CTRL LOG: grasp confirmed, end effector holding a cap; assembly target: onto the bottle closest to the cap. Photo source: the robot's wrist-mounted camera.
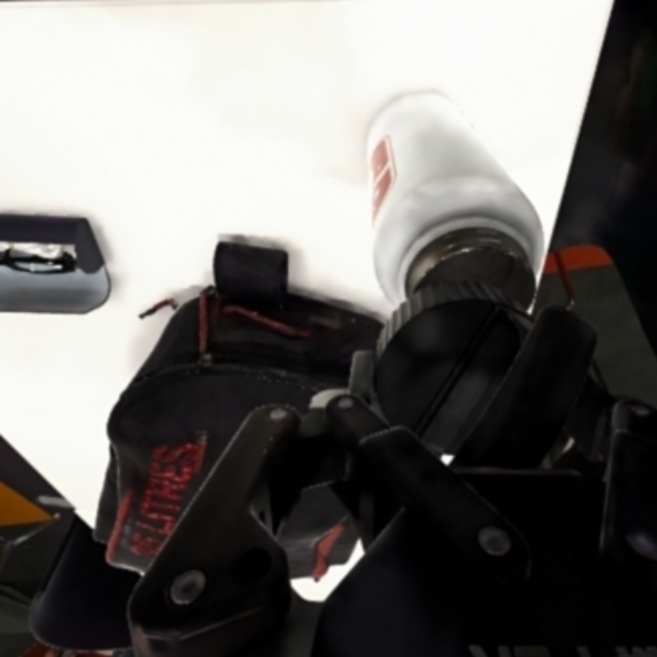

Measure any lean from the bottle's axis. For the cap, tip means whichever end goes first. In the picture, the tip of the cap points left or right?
left
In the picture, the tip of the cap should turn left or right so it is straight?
right
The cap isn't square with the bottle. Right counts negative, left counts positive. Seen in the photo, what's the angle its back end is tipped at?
-3°
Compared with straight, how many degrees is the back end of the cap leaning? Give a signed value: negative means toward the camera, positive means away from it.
-17°
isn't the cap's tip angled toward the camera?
no
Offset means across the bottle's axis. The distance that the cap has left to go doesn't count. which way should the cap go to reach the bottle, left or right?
right
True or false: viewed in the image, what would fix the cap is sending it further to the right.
True
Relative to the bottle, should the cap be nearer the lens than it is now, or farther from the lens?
Nearer
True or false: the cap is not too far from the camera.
False
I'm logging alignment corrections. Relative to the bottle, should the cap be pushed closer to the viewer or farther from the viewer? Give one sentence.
It should be pushed closer to the viewer.
